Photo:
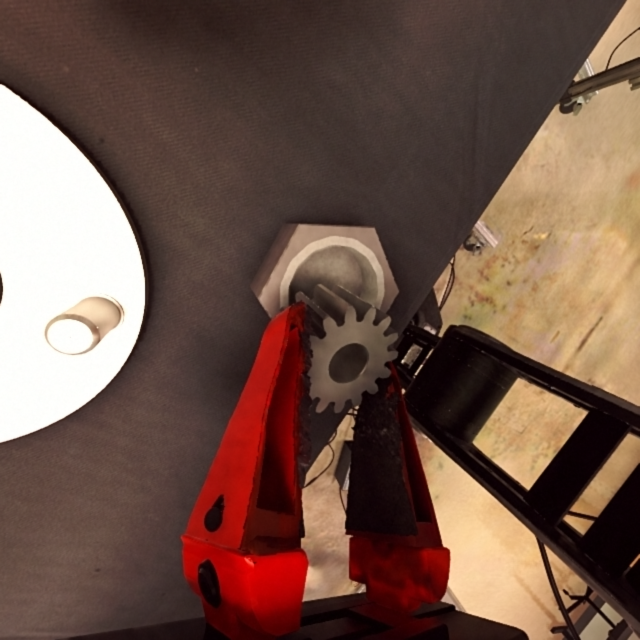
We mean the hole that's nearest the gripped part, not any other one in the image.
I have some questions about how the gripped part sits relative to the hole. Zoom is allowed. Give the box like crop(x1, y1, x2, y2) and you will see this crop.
crop(170, 190, 410, 430)
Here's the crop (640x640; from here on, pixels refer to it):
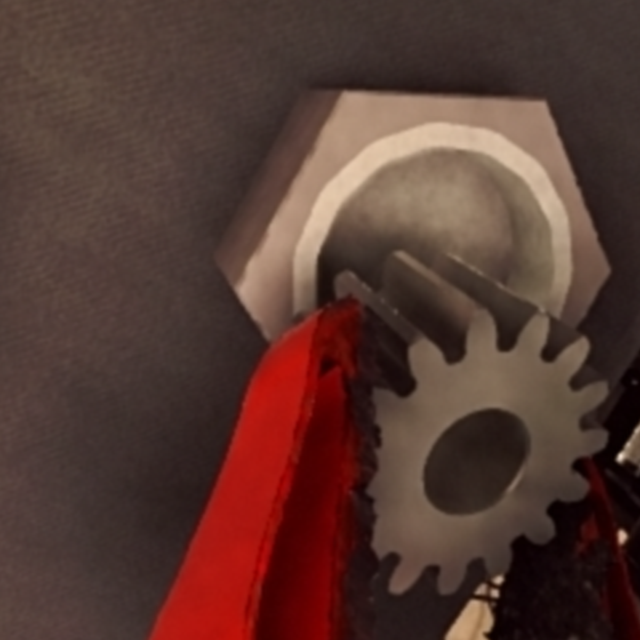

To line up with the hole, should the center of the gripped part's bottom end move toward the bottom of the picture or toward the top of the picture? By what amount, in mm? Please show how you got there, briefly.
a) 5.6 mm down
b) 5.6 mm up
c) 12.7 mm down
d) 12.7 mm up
Leading end at [398, 380], hole at [441, 280]
Gap along the axis ≈ 9.9 mm
Pushed straight in, it lands at [378, 360]
Its miss has a component of 73.0 px toward the bottom of the picture
Scale that way ≈ 5.73 px/mm
Offset = 73.0 / 5.73 = 12.7 mm
Answer: d

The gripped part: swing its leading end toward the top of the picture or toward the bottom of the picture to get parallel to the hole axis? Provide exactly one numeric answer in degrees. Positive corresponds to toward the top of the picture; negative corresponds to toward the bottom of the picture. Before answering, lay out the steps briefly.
Leading end at [398, 380]
20 mm back along its center line: [459, 443]
If it were straight, that would be at [451, 432]
The difference has a component of 13.6 px toward the bottom of the picture
At about 6.82 px/mm, that's 13.6 / 6.82 = 2.0 mm
Its tail end leans asin(2.0 / 20) = 6° that way, so its leading end points toward the top of the picture
Answer: -6
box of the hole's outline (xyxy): [316, 148, 553, 402]
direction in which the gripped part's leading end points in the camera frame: [-0.41, -0.39, 0.83]
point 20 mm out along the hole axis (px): [496, 311]
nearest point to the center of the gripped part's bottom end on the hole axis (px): [466, 294]
